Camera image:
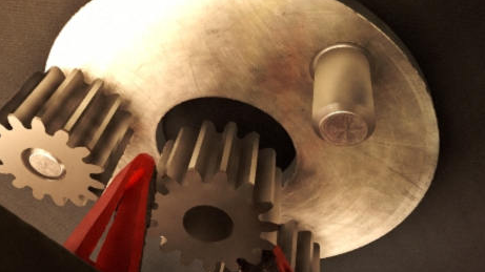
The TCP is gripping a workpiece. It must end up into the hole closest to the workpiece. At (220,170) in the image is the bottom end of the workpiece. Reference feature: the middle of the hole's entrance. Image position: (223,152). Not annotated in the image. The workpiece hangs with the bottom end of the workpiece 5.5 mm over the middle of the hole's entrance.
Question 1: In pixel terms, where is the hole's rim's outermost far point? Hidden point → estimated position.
(212,195)
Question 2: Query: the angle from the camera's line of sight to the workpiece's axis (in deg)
40°
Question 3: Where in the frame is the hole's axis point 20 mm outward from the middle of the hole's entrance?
(211,198)
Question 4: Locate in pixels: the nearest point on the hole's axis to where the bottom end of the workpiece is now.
(220,164)
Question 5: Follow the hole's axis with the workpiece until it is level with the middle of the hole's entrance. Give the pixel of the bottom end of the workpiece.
(223,159)
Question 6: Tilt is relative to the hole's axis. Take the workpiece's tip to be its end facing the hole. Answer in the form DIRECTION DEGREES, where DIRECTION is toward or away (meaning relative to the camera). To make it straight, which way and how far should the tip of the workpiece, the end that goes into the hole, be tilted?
toward 10
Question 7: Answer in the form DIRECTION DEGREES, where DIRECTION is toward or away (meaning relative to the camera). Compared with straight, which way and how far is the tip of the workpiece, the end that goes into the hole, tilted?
away 10
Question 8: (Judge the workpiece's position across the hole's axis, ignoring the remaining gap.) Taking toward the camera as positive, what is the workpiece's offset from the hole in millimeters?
-3 mm
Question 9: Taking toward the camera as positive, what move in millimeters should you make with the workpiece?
3 mm
